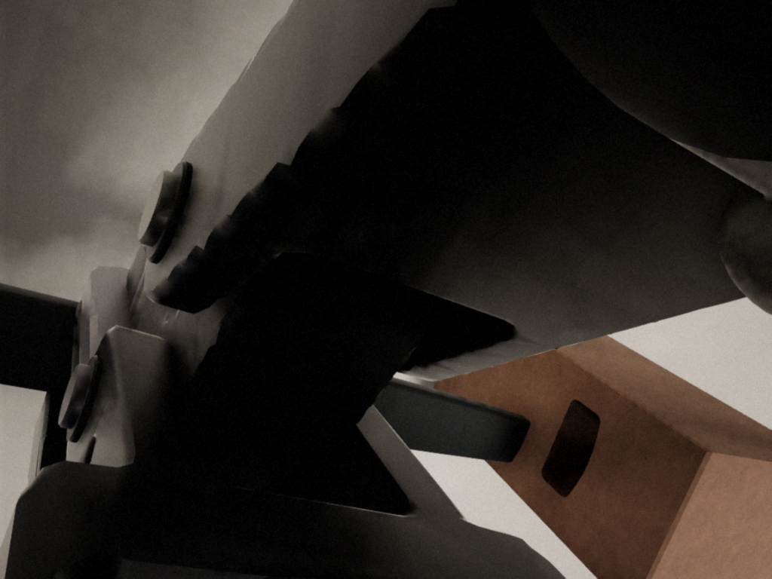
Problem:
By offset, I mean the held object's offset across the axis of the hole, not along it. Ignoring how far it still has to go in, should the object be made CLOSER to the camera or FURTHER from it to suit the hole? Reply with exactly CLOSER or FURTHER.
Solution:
CLOSER

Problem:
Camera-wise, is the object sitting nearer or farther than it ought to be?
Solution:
farther

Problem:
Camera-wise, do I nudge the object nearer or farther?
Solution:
nearer

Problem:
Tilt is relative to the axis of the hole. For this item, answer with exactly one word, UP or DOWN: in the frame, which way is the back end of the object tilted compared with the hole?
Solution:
UP

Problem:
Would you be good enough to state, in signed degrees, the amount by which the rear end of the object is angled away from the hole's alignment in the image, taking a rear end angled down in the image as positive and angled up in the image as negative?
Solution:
-3°

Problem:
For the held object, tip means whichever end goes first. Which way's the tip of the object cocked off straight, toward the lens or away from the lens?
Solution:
Away
